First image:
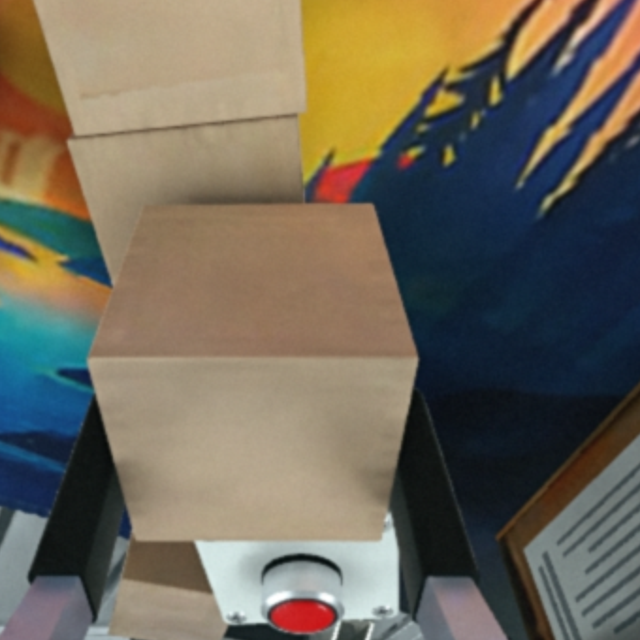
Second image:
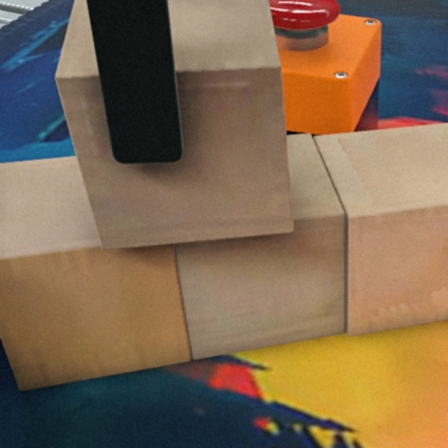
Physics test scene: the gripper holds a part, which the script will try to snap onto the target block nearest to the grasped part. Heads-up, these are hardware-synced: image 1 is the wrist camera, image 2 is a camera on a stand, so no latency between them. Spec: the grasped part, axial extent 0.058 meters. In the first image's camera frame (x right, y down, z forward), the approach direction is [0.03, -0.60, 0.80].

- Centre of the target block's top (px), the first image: (200, 232)
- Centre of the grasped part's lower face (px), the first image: (259, 296)
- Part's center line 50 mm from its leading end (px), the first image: (256, 432)
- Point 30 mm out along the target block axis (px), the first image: (185, 294)
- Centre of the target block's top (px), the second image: (248, 178)
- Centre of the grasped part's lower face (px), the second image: (199, 190)
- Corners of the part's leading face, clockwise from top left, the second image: (113, 151), (279, 140), (294, 233), (101, 251)
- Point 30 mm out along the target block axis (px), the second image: (241, 104)
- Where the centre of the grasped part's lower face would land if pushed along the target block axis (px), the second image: (201, 206)
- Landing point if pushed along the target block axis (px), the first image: (260, 283)

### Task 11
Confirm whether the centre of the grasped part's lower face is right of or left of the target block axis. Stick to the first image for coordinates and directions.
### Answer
Right

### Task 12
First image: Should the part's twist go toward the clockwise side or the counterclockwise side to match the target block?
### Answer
counterclockwise

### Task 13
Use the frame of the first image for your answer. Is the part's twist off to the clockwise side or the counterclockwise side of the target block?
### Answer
clockwise

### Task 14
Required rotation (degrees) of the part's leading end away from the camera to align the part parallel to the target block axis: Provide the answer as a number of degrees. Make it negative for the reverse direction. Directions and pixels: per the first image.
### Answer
1

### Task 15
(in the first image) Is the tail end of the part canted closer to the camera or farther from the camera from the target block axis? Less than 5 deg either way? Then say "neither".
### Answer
neither

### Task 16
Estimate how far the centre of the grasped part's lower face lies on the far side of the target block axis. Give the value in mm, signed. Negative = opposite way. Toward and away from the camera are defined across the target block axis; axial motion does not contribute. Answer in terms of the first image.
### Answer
14

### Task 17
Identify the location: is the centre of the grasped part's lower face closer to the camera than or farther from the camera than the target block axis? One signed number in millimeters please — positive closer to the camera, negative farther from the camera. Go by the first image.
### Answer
-14

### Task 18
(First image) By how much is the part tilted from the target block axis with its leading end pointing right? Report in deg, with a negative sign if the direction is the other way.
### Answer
-1
